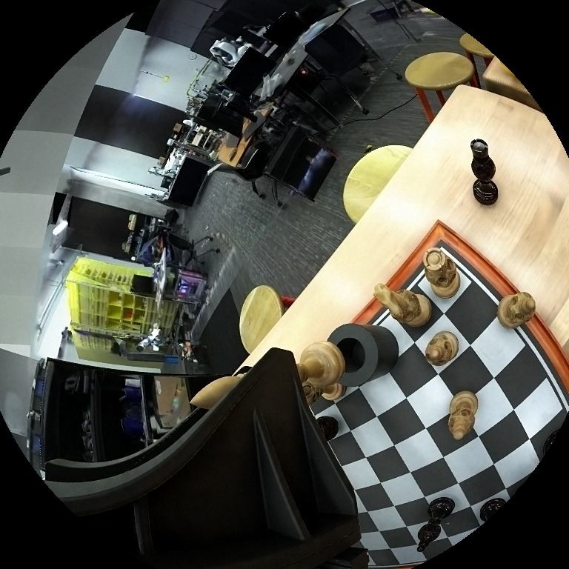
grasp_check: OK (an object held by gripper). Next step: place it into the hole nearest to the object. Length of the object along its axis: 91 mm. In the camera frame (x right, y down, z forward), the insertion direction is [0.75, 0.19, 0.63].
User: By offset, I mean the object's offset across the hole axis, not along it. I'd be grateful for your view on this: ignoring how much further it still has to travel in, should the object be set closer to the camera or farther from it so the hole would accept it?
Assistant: farther
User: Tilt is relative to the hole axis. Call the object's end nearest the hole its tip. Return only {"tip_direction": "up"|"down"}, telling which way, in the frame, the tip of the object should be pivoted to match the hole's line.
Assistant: {"tip_direction": "down"}
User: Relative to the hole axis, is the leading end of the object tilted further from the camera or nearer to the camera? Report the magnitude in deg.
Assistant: 3 degrees further
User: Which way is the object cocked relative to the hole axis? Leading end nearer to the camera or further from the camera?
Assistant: further
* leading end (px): (325, 362)
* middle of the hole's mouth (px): (348, 355)
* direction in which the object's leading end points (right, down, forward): [0.69, 0.06, 0.72]
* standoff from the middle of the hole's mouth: 49 mm
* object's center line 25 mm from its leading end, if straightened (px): (298, 366)
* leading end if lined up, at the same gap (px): (311, 359)
